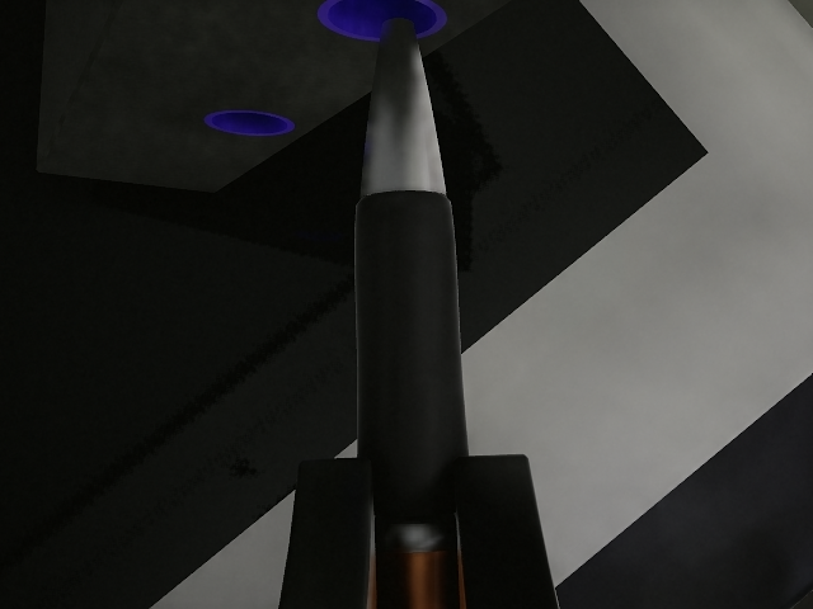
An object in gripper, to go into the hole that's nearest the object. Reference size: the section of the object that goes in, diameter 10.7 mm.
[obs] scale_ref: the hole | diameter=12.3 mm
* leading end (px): (397, 24)
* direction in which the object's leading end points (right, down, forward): [-0.03, -1.00, 0.08]

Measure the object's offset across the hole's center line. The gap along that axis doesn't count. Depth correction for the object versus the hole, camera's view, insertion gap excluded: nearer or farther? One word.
farther

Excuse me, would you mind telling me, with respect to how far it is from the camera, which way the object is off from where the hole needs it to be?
Too near the camera
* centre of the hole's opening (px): (382, 17)

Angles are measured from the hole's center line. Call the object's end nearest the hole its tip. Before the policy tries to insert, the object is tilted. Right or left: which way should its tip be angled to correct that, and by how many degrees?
Right, 3 degrees
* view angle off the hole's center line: 68°
